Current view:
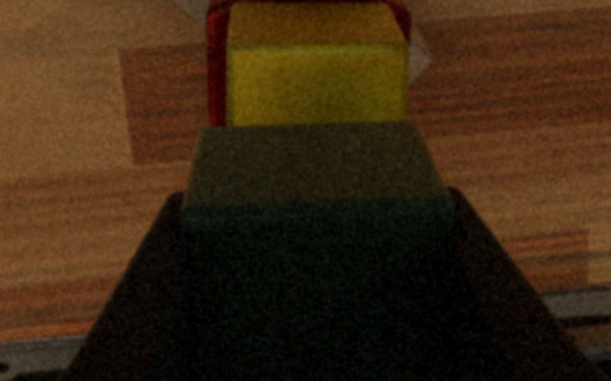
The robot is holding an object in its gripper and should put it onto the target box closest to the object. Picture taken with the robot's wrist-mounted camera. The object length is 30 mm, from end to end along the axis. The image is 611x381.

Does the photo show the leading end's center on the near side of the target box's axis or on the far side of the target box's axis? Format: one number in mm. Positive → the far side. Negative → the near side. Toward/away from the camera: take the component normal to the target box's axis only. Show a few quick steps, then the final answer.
Leading end at (311, 223), target box at (319, 135)
Gap along the axis ≈ 27.8 mm
Pushed straight on, it lands at (303, 148)
Its miss has a component of 11.0 px to the far side
Scale that way ≈ 5.93 px/mm
Offset = 11.0 / 5.93 = 1.9 mm
=> 1.9
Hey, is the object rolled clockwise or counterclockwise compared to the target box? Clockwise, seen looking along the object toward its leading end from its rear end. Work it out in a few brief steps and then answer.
Across its leading end, its midline runs from (202, 228) to (419, 219)
Matched to the target box, that would run from (202, 224) to (419, 223)
So it's rolled about 2° counterclockwise
=> counterclockwise
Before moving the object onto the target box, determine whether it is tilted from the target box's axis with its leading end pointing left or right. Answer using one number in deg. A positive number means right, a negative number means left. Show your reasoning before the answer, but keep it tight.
Leading end at (311, 223)
20 mm back along its center line: (317, 290)
If it were straight, that would be at (319, 298)
The difference has a component of 1.2 px left
At about 8.62 px/mm, that's 1.2 / 8.62 = 0.1 mm
Its rear end leans asin(0.1 / 20) = 0° that way
=> 0
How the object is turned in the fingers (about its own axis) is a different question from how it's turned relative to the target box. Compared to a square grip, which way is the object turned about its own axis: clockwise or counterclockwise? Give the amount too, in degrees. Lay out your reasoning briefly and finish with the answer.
Across its leading end, its midline runs from (202, 228) to (419, 219)
Square in the fingers, that would run from (202, 225) to (419, 222)
So it's rolled about 1° counterclockwise
=> 1° counterclockwise
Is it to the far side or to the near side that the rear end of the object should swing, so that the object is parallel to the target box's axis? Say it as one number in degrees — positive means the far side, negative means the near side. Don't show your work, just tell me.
3
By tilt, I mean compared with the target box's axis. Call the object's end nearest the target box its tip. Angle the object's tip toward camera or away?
toward
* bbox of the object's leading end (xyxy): [198, 117, 419, 327]
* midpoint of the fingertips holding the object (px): (304, 207)
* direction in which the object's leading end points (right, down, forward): [-0.07, -0.19, 0.98]
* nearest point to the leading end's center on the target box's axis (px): (329, 208)
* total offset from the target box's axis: 3.3 mm
